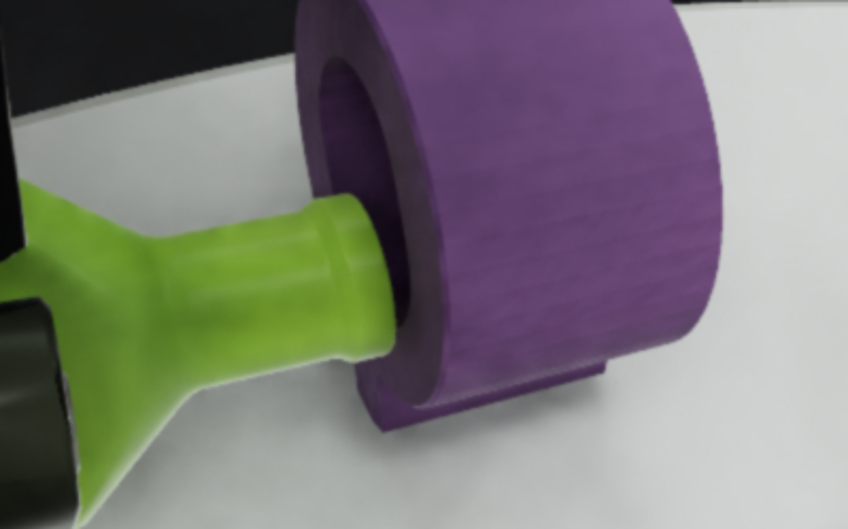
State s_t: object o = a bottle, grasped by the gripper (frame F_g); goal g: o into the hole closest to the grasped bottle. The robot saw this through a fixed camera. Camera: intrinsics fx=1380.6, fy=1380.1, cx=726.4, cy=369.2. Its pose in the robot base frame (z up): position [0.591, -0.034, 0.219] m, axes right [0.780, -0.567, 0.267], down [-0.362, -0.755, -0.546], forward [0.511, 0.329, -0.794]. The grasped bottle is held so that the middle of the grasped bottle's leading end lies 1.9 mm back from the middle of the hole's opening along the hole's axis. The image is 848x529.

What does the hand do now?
Shift the bottle 9.9 mm toward the top of the picture. Then push it straight in.
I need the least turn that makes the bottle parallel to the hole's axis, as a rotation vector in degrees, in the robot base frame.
[0, 1, 0]
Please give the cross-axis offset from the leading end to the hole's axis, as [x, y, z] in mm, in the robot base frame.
[1.3, 8.6, 4.8]
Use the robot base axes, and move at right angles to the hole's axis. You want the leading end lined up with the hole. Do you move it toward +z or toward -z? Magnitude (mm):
+z, 4.8 mm
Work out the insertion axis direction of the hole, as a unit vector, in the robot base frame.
[0.99, -0.15, 0.00]
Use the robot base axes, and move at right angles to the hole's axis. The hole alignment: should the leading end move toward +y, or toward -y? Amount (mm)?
+y, 8.6 mm
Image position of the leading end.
(368, 274)
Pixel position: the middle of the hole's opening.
(362, 195)
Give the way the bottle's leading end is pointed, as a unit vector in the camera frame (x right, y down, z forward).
[0.86, -0.24, 0.44]
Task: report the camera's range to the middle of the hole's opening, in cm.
18.4 cm
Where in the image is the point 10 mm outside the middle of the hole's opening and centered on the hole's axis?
(284, 210)
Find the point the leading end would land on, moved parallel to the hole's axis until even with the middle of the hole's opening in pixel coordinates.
(383, 270)
